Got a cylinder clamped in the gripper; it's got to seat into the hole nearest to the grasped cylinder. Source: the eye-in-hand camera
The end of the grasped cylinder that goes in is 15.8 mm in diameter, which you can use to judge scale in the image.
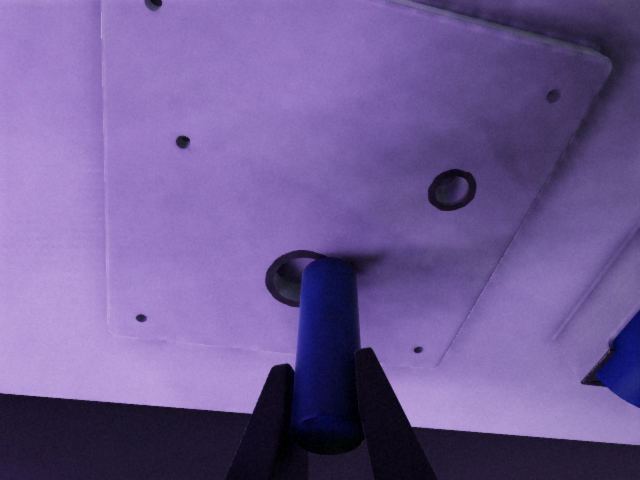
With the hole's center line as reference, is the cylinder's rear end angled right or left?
Left

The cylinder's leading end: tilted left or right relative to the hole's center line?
Right

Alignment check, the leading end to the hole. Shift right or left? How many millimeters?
7.7 mm left

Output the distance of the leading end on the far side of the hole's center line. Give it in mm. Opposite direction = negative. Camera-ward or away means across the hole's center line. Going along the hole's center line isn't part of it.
-2.0

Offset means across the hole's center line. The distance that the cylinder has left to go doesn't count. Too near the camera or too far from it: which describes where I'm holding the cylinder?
Too near the camera.

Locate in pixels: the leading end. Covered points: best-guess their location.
(329, 277)

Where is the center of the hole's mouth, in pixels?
(303, 280)

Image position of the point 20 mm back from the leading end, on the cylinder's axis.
(328, 329)

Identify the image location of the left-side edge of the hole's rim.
(273, 283)

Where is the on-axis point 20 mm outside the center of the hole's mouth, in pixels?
(305, 331)

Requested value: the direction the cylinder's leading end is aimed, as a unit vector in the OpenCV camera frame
[0.03, -0.61, 0.79]

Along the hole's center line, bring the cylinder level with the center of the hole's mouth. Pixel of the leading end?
(328, 272)

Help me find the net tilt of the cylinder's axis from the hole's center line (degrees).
5
